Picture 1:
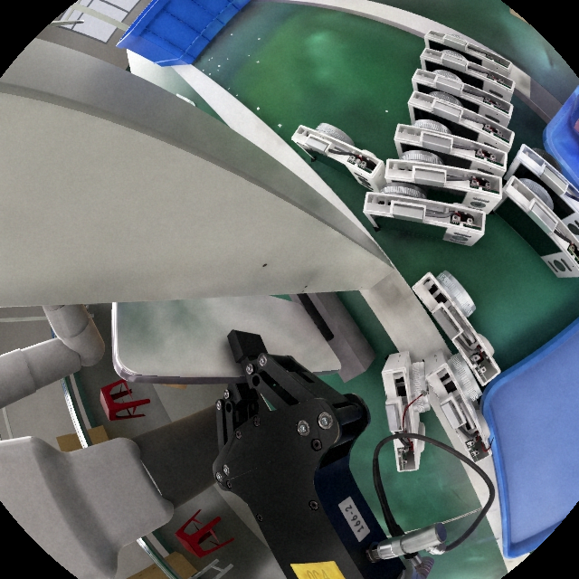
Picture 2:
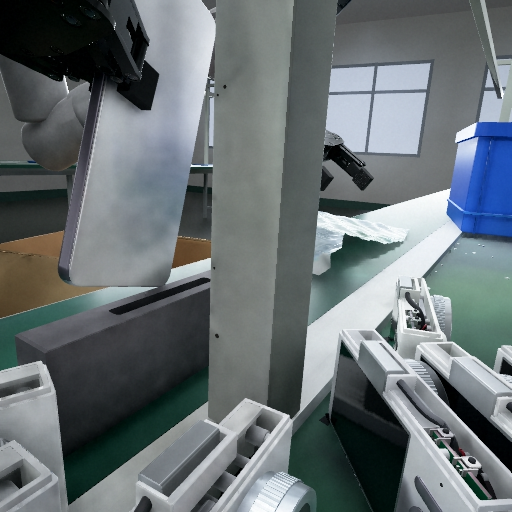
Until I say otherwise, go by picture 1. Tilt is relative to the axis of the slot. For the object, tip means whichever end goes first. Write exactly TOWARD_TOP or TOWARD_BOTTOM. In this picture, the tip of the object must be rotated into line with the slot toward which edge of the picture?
TOWARD_TOP
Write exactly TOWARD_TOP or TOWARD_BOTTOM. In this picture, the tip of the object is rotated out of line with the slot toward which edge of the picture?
TOWARD_BOTTOM
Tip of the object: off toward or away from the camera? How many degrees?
Toward, 8°
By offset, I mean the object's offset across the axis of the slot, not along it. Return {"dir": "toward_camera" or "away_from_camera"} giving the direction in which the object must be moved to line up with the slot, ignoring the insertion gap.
{"dir": "away_from_camera"}
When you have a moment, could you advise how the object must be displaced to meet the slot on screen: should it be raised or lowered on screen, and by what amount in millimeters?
Raised, 30.6 mm
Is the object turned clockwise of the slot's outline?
No.
